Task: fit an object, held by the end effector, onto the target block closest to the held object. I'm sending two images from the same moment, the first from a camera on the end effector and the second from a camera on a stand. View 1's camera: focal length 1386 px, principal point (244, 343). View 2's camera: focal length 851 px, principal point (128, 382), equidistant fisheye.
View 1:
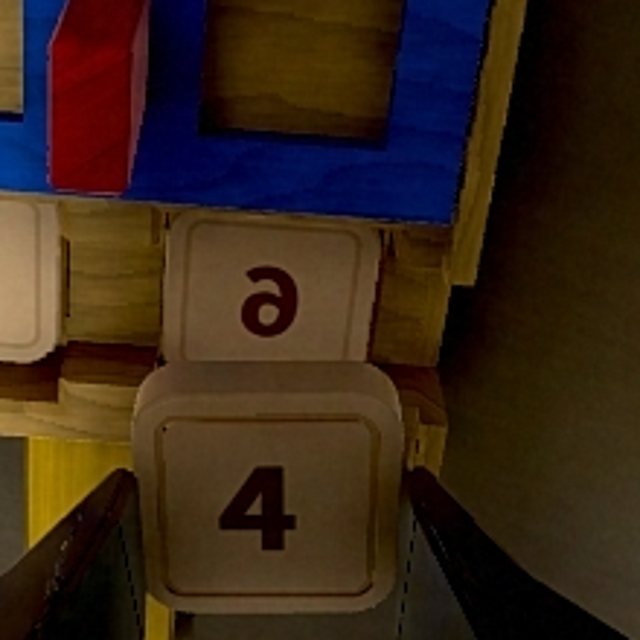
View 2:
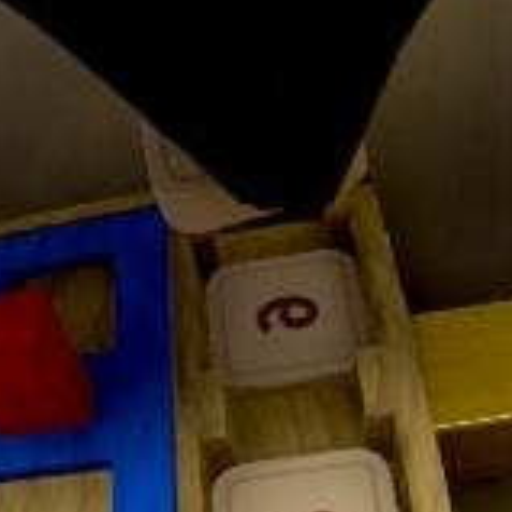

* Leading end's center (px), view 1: (267, 470)
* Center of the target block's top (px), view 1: (268, 301)
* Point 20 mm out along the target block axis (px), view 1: (268, 383)
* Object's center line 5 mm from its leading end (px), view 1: (267, 496)
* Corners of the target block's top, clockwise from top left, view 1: (166, 197), (387, 213), (361, 396), (157, 382)
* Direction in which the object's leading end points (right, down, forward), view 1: [0.02, -0.47, 0.89]
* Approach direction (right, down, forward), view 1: [0.02, -0.52, 0.85]
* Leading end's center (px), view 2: (253, 148)
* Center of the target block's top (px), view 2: (286, 314)
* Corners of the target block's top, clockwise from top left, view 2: (202, 267), (353, 242), (380, 368), (210, 394)
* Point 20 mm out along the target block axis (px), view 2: (271, 233)
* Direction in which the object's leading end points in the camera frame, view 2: [0.32, 0.54, 0.78]
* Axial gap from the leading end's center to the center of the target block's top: 37.5 mm
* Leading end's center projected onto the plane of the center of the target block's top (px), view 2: (285, 314)
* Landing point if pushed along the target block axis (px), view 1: (268, 300)
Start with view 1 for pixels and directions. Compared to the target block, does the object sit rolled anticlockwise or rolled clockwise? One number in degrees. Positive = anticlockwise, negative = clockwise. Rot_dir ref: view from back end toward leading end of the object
+5
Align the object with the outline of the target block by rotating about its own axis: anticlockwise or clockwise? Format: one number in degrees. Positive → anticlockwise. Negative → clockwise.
-5
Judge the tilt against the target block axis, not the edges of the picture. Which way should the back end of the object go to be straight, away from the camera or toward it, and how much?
Away from the camera, 4 degrees.
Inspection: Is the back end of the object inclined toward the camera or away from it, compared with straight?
The back end is inclined 4° toward the camera.
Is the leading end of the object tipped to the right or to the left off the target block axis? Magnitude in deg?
0°
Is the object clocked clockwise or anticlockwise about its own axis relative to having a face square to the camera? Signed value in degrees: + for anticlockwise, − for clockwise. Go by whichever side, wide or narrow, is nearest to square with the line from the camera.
+1
